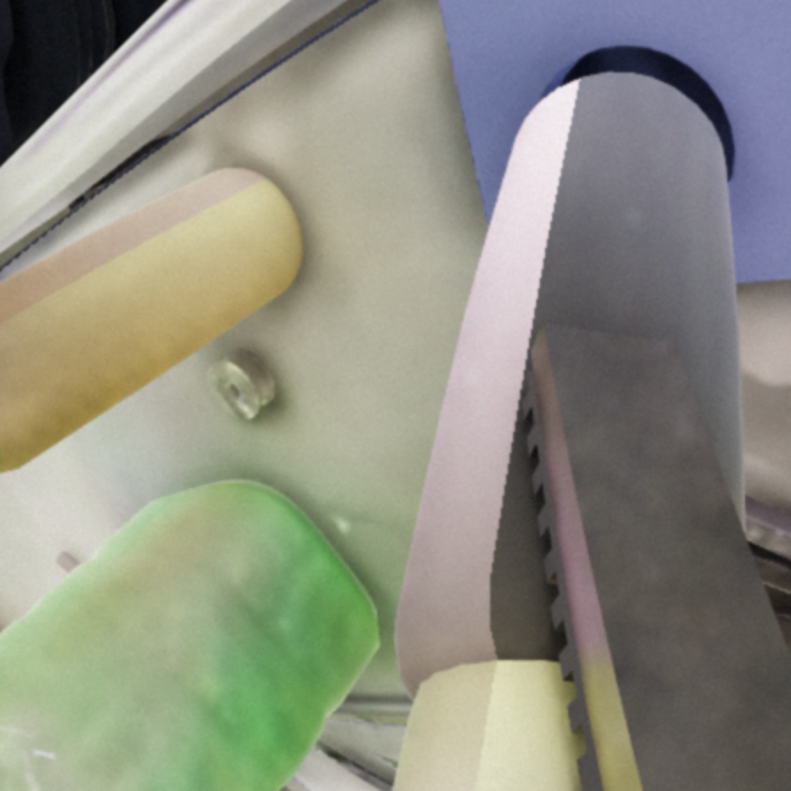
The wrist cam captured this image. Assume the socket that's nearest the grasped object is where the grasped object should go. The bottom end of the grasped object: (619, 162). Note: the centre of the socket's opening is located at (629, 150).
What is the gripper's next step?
Swing the grasped object's tail end 11 deg left and 11 deg up in the image, pivoting on its leading end. Then push it straight in.
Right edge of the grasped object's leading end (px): (720, 160)
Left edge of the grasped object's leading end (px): (520, 165)
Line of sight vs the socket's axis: 21 deg
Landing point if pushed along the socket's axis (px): (629, 150)
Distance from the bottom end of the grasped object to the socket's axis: 0 mm
